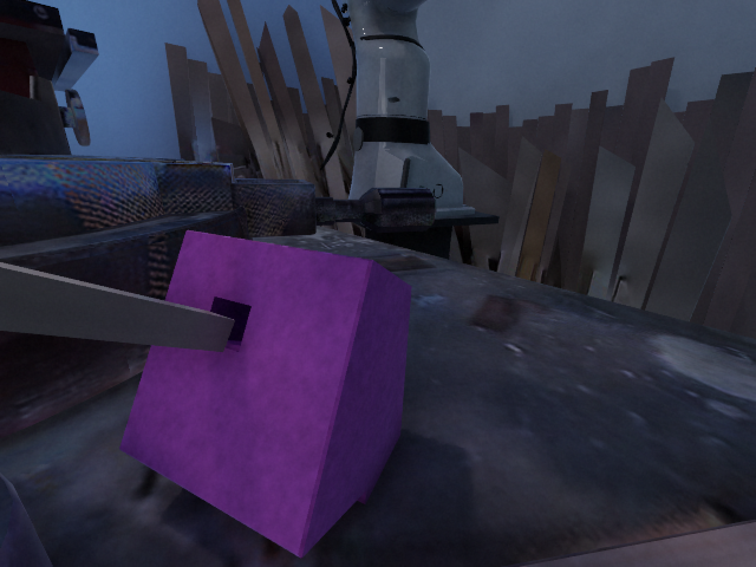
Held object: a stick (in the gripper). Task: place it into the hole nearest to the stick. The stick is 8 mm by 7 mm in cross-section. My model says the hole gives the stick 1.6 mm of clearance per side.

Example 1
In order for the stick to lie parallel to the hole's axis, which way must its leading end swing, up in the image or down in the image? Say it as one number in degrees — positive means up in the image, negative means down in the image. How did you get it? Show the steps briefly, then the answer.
Leading end at x=215, y=331
20 mm back along its center line: x=118, y=314
If it were straight, that would be at x=115, y=324
The difference has a component of 10.7 px up in the image
At about 6.4 px/mm, that's 10.7 / 6.4 = 1.7 mm
Its tail end leans asin(1.7 / 20) = 5° that way, so its leading end points down in the image
Final answer: 5
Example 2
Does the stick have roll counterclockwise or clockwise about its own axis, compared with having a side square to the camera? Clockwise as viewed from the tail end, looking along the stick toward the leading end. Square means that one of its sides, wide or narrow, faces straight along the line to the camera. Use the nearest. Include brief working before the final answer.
Across its leading end, its midline runs from x=209, y=346 to x=221, y=315
Square to the camera, that would run from x=211, y=347 to x=220, y=315
So it's rolled about 8° clockwise
Final answer: clockwise
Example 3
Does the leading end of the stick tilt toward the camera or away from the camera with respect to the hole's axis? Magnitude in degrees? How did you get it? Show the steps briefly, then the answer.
Leading end at x=215, y=331
20 mm back along its center line: x=118, y=314
If it were straight, that would be at x=115, y=324
The difference has a component of 0.9 px toward the camera
At about 4.09 px/mm, that's 0.9 / 4.09 = 0.2 mm
Its tail end leans asin(0.2 / 20) = 1° that way, so its leading end points away from the camera
Final answer: away, 1 degree
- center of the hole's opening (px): x=226, y=323
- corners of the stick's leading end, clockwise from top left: x=209, y=311, x=235, y=320, x=223, y=352, x=197, y=341
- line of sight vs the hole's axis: 45 degrees
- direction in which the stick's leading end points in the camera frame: [0.33, 0.26, 0.91]
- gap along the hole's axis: 2.4 mm
